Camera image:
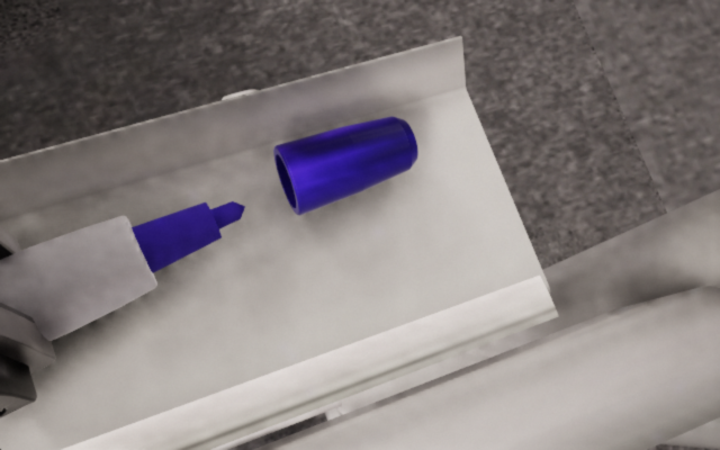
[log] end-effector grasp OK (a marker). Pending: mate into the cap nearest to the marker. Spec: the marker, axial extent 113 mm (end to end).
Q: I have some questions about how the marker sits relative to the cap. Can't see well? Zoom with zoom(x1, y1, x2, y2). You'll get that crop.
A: zoom(100, 40, 410, 350)
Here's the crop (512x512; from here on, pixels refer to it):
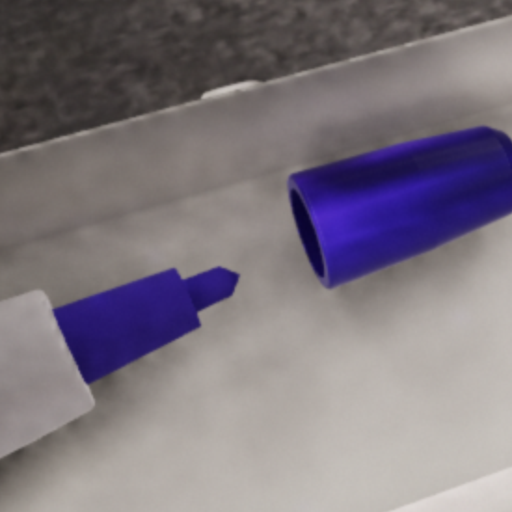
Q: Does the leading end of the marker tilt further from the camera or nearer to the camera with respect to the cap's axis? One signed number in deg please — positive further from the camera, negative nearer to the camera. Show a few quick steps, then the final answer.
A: If it were straight, the marker would be seen about 85° from end-on
It's seen about 83° from end-on
Its tail end leans 85 - 83 = 2° nearer to the camera, so its leading end points further from the camera
=> 2
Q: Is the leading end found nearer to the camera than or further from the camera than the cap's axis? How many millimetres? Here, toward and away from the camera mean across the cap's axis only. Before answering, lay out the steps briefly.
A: Leading end at (240, 274), cap at (307, 233)
Gap along the axis ≈ 9.7 mm
Pushed straight in, it lands at (314, 249)
Its miss has a component of 1.1 px nearer to the camera
Scale that way ≈ 1.27 px/mm
Offset = 1.1 / 1.27 = 0.9 mm
=> 0.9 mm nearer
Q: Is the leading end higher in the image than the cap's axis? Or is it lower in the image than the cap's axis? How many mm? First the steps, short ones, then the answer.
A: Leading end at (240, 274), cap at (307, 233)
Gap along the axis ≈ 9.7 mm
Pushed straight in, it lands at (314, 249)
Its miss has a component of 17.7 px toward the bottom of the picture
Scale that way ≈ 8.01 px/mm
Offset = 17.7 / 8.01 = 2.2 mm
=> 2.2 mm lower
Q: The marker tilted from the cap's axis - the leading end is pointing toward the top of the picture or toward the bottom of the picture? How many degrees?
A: 5° up
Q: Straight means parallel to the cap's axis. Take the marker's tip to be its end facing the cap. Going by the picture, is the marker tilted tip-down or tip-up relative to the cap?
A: tip-up
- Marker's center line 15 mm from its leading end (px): (125, 323)
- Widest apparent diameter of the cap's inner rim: 94 px
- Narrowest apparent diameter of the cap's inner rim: 15 px
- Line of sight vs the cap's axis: 81°
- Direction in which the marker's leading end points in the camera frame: [0.88, -0.40, 0.25]
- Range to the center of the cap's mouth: 15.1 cm
